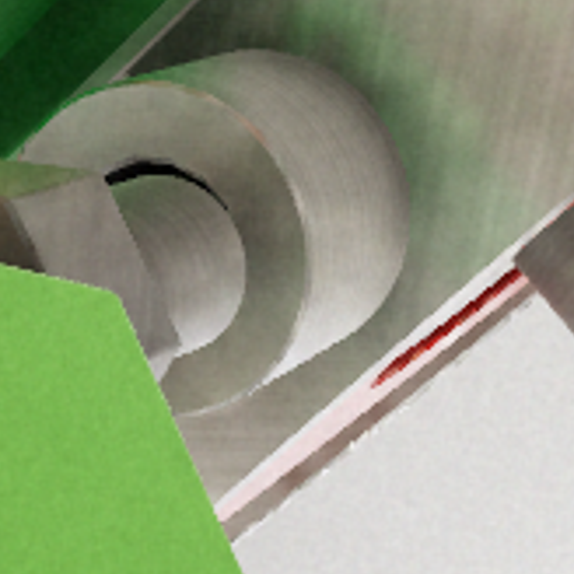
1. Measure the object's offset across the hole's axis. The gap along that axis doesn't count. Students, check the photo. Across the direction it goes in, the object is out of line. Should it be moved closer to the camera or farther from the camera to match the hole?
Farther

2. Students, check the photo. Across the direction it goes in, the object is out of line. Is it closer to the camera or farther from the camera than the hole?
Closer

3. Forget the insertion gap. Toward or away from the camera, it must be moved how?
Away from the camera
